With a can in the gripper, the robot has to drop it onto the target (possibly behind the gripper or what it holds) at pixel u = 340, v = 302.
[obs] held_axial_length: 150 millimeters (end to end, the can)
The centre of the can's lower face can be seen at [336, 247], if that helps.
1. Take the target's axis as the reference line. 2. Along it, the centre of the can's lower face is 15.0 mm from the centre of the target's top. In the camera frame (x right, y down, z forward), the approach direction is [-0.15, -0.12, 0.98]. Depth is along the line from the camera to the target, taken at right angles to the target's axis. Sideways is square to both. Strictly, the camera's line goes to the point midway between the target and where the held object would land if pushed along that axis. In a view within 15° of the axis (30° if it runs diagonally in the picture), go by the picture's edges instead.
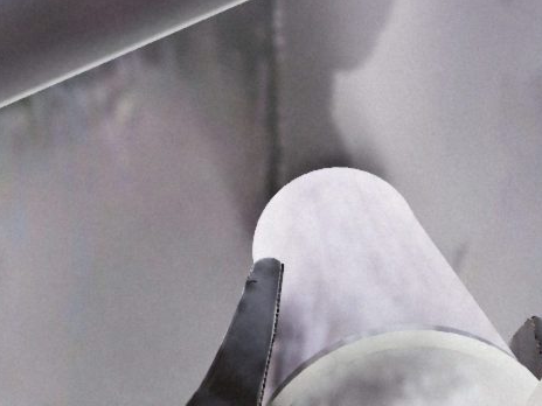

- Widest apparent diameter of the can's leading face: 166 px
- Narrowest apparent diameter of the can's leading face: 157 px
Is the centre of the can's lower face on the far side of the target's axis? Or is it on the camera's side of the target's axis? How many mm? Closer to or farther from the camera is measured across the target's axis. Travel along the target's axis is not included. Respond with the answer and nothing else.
Camera's side, 22.8 mm
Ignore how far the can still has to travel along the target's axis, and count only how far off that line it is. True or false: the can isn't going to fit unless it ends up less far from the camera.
False
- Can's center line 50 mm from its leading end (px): [355, 311]
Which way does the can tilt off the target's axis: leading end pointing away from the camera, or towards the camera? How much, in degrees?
0 deg
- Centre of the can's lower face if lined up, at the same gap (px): [347, 319]
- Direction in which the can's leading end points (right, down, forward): [-0.09, -0.16, 0.98]
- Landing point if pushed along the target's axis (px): [329, 234]
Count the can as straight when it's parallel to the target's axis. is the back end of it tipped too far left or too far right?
left
